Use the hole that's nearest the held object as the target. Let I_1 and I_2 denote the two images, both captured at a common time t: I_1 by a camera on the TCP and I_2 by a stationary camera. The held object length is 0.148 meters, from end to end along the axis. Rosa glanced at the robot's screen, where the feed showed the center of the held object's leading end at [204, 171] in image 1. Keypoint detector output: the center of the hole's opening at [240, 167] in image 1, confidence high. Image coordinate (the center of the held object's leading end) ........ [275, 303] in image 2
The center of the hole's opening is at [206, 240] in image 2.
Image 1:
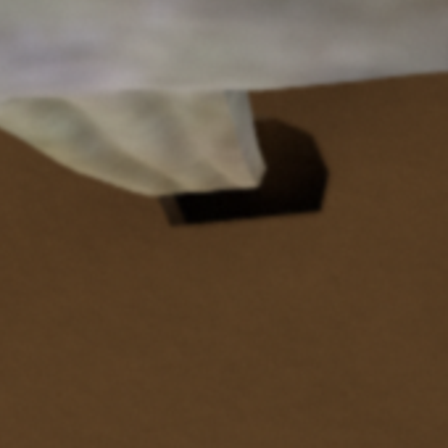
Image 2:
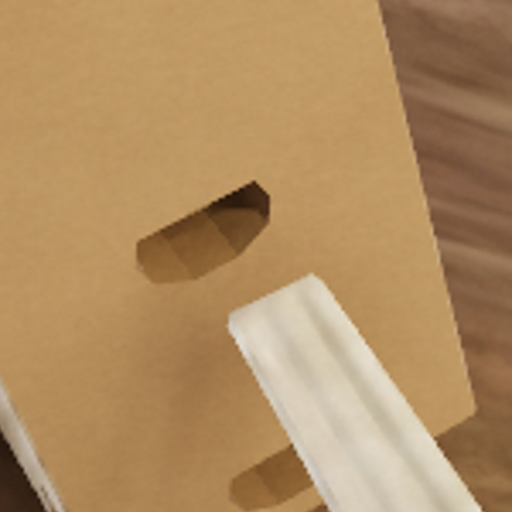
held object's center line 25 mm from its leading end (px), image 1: [180, 154]
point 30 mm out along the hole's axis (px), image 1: [197, 160]
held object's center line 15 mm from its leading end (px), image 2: [339, 407]
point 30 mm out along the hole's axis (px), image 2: [345, 431]
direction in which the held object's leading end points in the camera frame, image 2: [-0.52, -0.60, 0.61]
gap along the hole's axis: 12 mm
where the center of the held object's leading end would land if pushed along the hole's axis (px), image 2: [220, 230]
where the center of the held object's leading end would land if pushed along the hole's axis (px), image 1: [221, 173]
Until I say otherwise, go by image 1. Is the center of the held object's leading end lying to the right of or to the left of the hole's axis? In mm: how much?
left, 2 mm
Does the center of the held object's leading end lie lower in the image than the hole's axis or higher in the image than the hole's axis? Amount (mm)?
0 mm
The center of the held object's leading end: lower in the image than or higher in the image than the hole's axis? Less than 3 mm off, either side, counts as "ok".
ok
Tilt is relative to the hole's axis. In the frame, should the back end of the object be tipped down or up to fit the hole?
down
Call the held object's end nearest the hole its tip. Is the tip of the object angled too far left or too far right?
Too far left
